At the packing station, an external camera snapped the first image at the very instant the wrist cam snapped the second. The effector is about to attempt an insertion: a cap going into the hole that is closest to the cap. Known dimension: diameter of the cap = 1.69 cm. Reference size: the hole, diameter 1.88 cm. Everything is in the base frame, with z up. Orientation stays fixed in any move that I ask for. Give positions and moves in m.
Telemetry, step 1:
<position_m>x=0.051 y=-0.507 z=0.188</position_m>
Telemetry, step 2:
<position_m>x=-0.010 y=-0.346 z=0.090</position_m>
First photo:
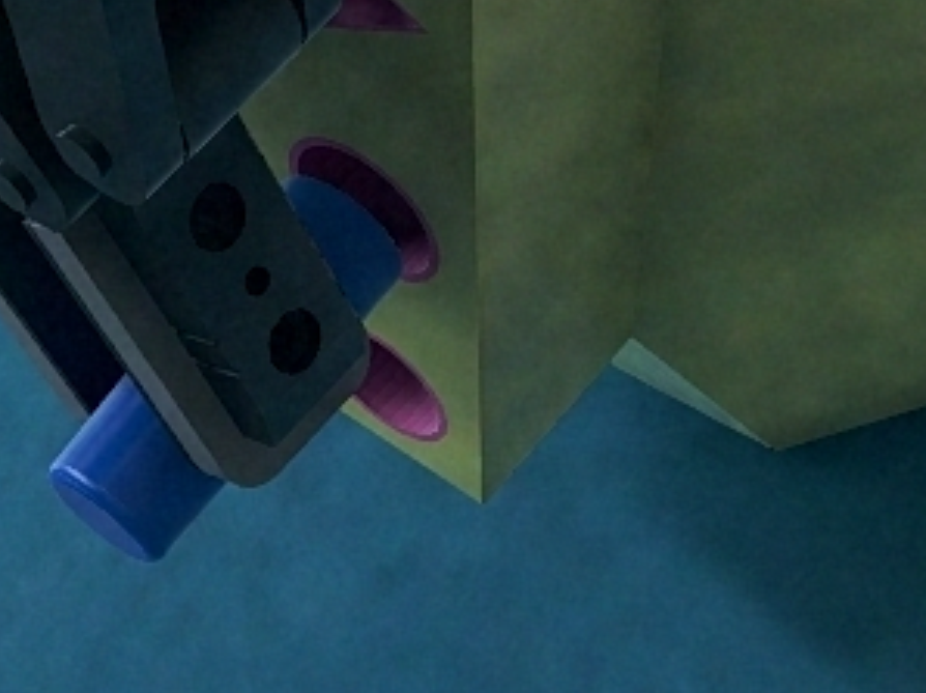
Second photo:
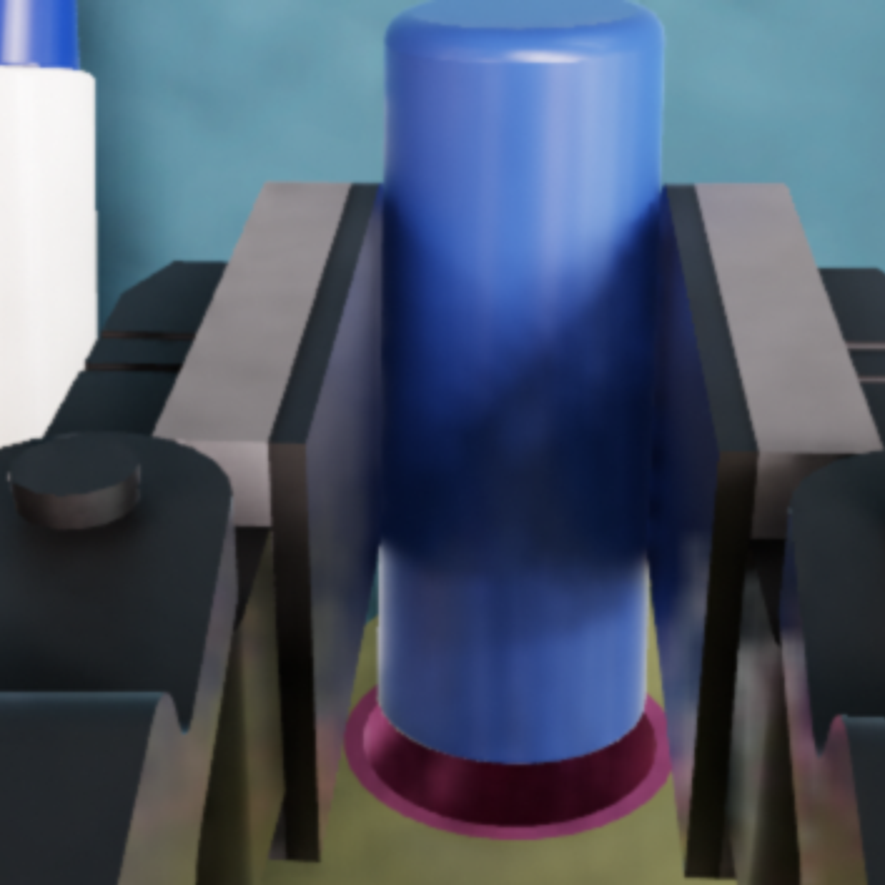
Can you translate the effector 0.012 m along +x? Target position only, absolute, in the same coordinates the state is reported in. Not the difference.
x=0.002 y=-0.346 z=0.090
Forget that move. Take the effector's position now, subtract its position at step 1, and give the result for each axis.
x=-0.061 y=0.161 z=-0.098
